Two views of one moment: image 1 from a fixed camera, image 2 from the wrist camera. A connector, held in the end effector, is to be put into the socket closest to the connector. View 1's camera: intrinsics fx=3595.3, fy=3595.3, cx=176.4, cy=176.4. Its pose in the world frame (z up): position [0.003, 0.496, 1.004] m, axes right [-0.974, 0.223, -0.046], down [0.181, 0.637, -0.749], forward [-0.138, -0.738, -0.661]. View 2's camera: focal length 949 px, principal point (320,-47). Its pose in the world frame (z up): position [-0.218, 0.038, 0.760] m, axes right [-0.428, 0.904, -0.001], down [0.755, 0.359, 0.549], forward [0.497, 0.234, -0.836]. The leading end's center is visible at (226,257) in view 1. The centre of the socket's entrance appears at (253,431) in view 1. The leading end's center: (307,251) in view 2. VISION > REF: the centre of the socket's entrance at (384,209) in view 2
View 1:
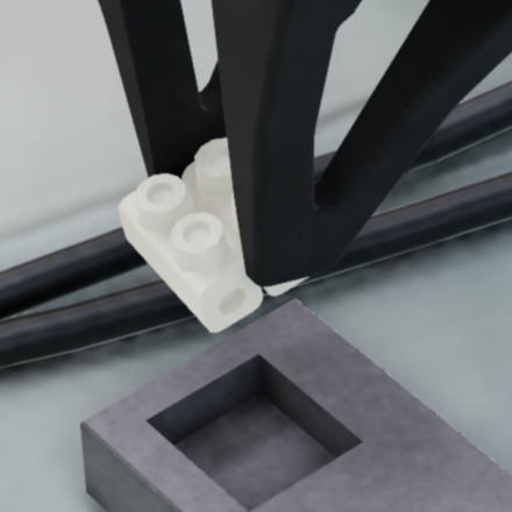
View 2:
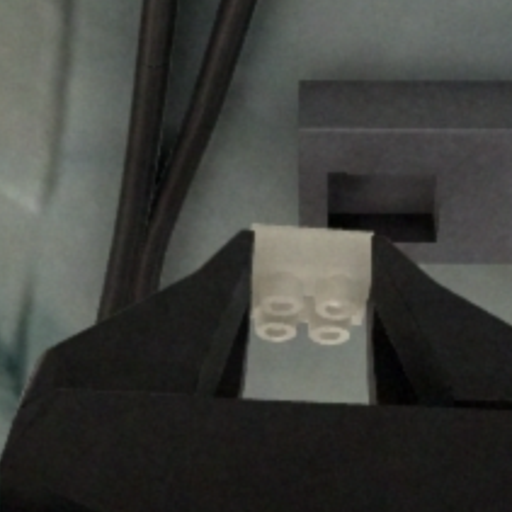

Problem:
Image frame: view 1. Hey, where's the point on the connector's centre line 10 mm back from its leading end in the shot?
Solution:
(214,214)
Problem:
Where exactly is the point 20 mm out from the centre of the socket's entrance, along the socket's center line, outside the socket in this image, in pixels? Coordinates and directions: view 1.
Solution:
(249,336)
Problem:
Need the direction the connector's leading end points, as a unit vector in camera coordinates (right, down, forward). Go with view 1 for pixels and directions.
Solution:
[0.19, 0.66, 0.72]
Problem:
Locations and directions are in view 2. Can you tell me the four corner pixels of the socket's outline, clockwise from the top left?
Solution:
(328,173), (444,173), (436,242), (327,242)
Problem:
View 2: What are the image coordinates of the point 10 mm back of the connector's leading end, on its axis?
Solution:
(306,298)
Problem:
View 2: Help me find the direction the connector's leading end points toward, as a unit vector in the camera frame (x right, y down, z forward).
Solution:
[0.01, -0.69, 0.73]
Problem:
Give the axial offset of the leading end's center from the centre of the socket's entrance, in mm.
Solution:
18.8 mm
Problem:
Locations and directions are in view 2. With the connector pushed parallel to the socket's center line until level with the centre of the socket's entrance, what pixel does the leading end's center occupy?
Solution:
(308,180)
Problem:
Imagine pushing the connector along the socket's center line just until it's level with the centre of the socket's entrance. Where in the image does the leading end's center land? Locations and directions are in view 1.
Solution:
(230,346)
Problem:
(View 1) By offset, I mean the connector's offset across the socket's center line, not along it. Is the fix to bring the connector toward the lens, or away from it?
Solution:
Toward the lens, 18.7 mm.
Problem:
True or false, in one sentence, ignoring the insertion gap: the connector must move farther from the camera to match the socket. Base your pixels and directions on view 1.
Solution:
False, it must not move farther from the camera.
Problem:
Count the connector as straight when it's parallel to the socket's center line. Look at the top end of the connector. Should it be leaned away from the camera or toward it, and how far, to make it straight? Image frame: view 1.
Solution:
Away from the camera, 6 degrees
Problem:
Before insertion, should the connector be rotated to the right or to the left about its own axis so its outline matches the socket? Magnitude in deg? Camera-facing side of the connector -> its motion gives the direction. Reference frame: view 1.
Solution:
Right, 7 degrees
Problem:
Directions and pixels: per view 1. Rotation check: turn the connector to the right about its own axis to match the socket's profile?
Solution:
Yes
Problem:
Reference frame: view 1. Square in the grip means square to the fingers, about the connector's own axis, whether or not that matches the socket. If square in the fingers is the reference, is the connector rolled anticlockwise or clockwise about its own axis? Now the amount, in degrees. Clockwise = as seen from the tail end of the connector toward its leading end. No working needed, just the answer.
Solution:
Clockwise, 4 degrees
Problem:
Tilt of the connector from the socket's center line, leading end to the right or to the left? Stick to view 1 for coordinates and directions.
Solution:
Right
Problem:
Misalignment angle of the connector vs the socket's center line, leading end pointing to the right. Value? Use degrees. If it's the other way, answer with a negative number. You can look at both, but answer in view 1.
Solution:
8
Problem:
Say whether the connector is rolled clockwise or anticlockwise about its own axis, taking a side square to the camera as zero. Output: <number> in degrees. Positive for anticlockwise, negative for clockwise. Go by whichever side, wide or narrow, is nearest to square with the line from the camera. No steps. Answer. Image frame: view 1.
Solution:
21
